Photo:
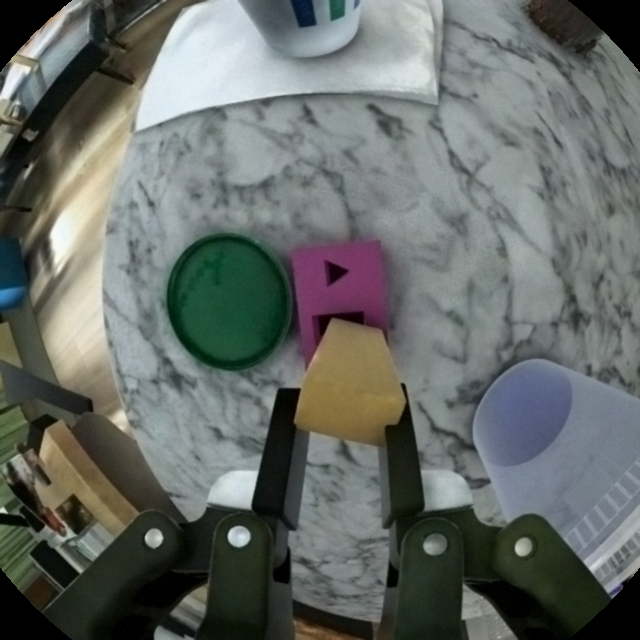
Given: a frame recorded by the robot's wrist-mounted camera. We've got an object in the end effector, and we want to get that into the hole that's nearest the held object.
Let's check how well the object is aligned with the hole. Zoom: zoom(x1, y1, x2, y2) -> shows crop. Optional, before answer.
zoom(260, 250, 440, 430)
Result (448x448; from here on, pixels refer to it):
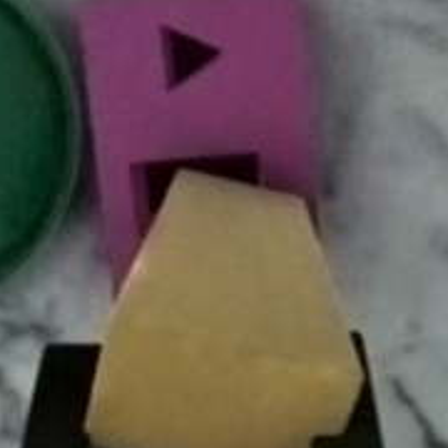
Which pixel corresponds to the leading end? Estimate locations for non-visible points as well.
(232, 217)
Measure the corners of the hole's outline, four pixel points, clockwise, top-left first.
(128, 163), (259, 152), (265, 229), (137, 239)
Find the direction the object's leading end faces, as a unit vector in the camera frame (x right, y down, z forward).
[0.13, -0.20, 0.97]
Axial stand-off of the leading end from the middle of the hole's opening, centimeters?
Unclear from nearly end-on: roughly 0.00 to 0.80 cm. A look from the side would help.
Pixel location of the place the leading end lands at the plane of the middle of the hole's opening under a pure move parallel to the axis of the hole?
(232, 215)
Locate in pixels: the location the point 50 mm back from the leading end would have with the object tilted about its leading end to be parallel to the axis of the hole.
(232, 313)
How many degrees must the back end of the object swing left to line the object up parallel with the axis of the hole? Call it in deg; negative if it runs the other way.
-1
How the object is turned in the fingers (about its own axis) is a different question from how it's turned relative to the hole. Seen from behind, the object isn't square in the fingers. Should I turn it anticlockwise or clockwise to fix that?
anticlockwise
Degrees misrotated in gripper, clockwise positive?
+15°
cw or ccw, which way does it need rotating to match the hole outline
ccw
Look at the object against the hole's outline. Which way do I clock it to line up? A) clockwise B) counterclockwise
B
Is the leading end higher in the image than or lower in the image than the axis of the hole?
lower
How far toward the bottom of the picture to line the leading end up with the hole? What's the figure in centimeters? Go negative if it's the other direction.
-0.36
